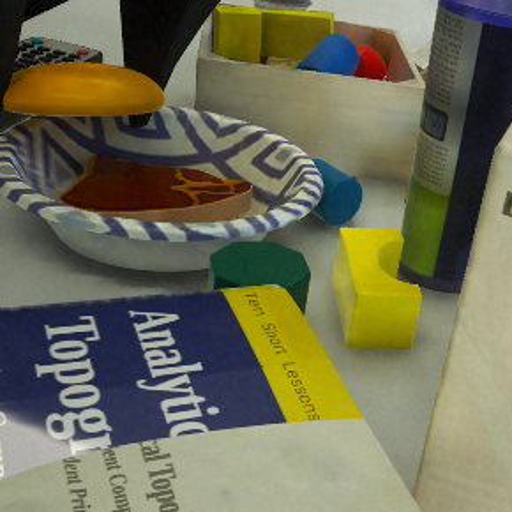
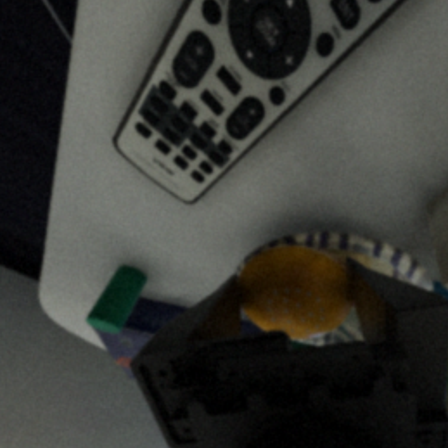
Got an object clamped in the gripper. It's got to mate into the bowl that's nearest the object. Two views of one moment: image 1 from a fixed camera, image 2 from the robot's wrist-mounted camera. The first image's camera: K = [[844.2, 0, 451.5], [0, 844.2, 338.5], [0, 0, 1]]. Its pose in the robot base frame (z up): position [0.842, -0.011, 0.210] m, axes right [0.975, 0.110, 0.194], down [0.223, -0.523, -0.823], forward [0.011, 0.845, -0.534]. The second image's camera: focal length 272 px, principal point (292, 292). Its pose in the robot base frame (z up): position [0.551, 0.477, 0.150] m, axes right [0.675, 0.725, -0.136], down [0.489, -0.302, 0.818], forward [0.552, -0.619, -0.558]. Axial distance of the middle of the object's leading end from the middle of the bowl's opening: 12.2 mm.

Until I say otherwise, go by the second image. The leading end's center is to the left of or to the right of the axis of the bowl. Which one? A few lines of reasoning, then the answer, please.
Leading end at (294, 291), bowl at (326, 308)
Gap along the axis ≈ 12.2 mm
Pushed straight in, it lands at (297, 276)
Its miss has a component of 32.6 px to the left
Scale that way ≈ 1.37 px/mm
Offset = 32.6 / 1.37 = 23.8 mm
Answer: Left
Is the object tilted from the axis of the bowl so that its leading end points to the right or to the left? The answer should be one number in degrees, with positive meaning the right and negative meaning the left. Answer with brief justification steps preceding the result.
Leading end at (294, 291)
20 mm back along its center line: (291, 312)
If it were straight, that would be at (290, 317)
The difference has a component of 1.0 px to the right
At about 1.64 px/mm, that's 1.0 / 1.64 = 0.6 mm
Its back end leans asin(0.6 / 20) = 2° that way, so its leading end points to the left
Answer: -2
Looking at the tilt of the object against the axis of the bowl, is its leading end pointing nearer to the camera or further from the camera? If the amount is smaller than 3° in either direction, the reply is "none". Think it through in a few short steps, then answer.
Leading end at (294, 291)
20 mm back along its center line: (291, 312)
If it were straight, that would be at (290, 317)
The difference has a component of 4.3 px nearer to the camera
At about 0.81 px/mm, that's 4.3 / 0.81 = 5.3 mm
Its back end leans asin(5.3 / 20) = 15° that way, so its leading end points further from the camera
Answer: Further
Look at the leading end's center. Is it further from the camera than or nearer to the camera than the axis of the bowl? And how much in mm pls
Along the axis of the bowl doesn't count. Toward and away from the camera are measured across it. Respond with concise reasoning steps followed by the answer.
The second image: leading end at (294, 291), bowl at (326, 308)
The first image: leading end at (83, 109), bowl at (164, 158)
Let g be the gap along the axis, d the offset away from the second image's camera, and s the offset to the right in the second image
s ≈ -23.8 mm
In the second image it looks -9.3 mm out along the axis: 0.85 g + 0.52 d + 0.03 s = -9.3
In the first image it looks 20.1 mm out along the axis: 0.92 g - 0.36 d + 0.17 s = 20.1
Solving: g = 12.1 mm, d = -36.2 mm
Answer: Nearer, 36.2 mm
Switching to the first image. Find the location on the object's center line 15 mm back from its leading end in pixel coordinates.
(80, 76)
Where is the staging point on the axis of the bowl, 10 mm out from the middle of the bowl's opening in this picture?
(164, 138)
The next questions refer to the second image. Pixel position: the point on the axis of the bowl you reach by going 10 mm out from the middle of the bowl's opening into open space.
(325, 319)
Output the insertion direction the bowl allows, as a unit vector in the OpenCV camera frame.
[0.14, -0.82, 0.56]
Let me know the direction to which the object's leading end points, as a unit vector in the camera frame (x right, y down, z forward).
[0.10, -0.64, 0.76]
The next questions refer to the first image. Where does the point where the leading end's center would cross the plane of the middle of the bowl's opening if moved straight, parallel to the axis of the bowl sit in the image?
(84, 133)
